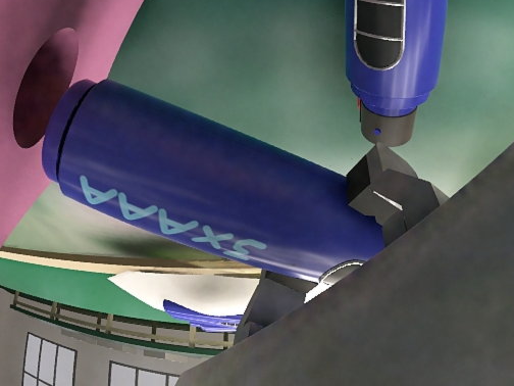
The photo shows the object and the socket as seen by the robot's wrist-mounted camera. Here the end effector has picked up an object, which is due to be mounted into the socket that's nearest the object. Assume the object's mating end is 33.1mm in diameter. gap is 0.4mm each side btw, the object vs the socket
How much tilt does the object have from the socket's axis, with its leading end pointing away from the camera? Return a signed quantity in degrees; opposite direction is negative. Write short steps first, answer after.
Leading end at [62, 126]
50 mm back along its center line: [222, 191]
If it were straight, that would be at [221, 191]
The difference has a component of 0.7 px closer to the camera
At about 0.87 px/mm, that's 0.7 / 0.87 = 0.8 mm
Its tail end leans asin(0.8 / 50) = 1° that way, so its leading end points farther from the camera
Final answer: 1
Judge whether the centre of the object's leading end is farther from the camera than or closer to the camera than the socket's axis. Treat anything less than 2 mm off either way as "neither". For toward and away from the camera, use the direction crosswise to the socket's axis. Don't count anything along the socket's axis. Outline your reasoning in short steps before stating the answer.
Leading end at [62, 126], socket at [47, 88]
Gap along the axis ≈ 9.4 mm
Pushed straight in, it lands at [35, 114]
Its miss has a component of 1.3 px closer to the camera
Scale that way ≈ 1.36 px/mm
Offset = 1.3 / 1.36 = 1.0 mm
Final answer: neither
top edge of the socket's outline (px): [76, 32]
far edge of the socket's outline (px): [64, 98]
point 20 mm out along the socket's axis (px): [104, 114]
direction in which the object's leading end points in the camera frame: [-0.78, -0.34, -0.52]
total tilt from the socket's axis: 1°
